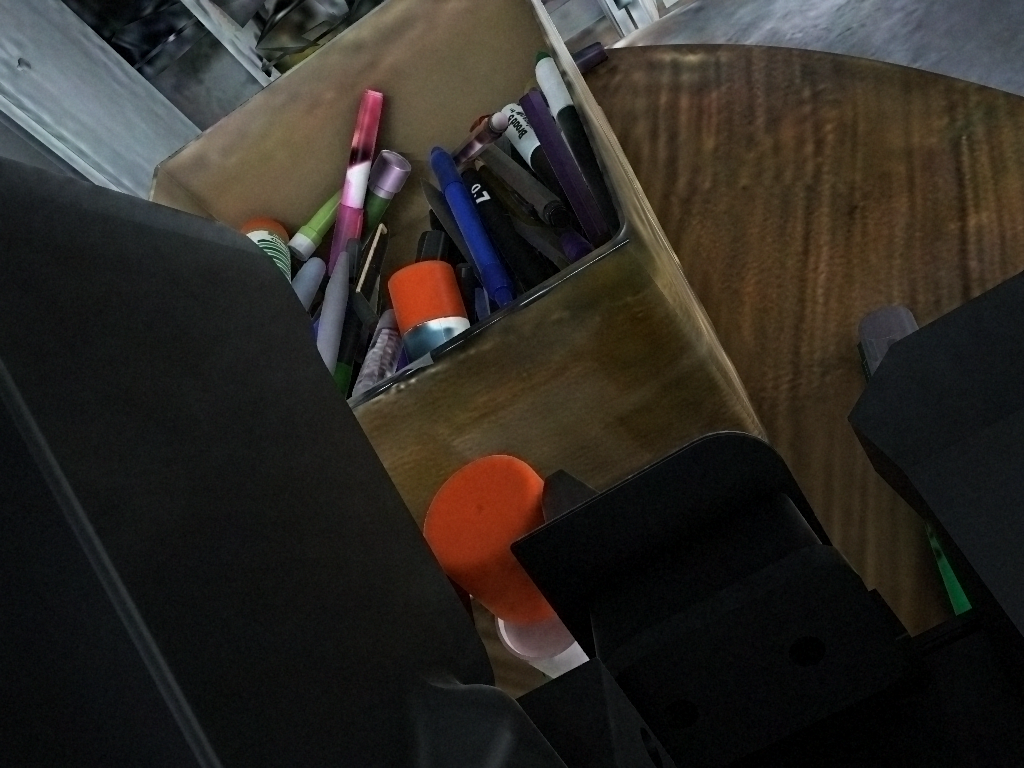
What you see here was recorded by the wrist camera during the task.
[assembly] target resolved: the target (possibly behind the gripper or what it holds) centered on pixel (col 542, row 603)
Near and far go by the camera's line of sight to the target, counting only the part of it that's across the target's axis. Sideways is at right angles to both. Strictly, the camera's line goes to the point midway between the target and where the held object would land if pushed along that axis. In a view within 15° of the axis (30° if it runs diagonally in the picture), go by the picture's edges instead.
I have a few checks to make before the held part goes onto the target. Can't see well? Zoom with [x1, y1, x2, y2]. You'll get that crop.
[380, 380, 650, 650]
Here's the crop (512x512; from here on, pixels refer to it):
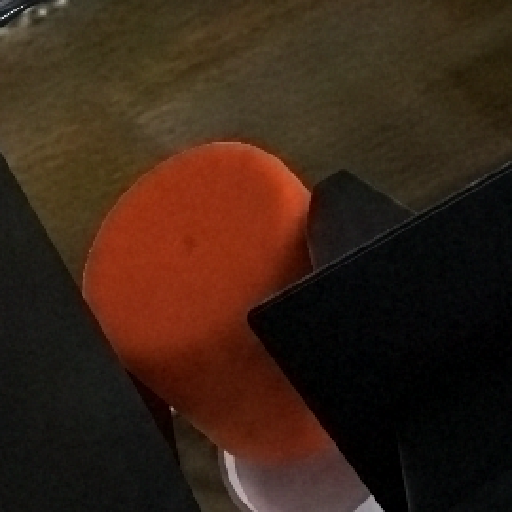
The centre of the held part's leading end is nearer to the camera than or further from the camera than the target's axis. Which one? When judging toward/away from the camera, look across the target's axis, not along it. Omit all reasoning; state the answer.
further
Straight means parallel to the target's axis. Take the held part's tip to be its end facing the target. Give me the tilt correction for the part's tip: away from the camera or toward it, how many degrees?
Away from the camera, 3°
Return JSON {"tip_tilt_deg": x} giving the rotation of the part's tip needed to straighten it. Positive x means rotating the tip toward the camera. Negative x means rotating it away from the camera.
{"tip_tilt_deg": -3}
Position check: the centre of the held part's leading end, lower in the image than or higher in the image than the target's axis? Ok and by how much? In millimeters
5.5 mm higher
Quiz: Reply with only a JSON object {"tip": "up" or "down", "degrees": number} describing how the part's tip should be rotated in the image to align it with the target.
{"tip": "up", "degrees": 4}
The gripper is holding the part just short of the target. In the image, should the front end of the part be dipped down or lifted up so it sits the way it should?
up
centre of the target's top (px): [308, 424]
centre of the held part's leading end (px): [294, 350]
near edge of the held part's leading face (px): [375, 406]
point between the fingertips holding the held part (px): [239, 286]
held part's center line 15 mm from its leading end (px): [225, 284]
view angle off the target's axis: 35°
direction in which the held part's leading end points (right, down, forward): [0.49, 0.59, 0.64]
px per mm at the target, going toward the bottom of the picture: 9.5
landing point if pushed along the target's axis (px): [309, 361]
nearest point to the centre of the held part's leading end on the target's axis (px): [293, 414]
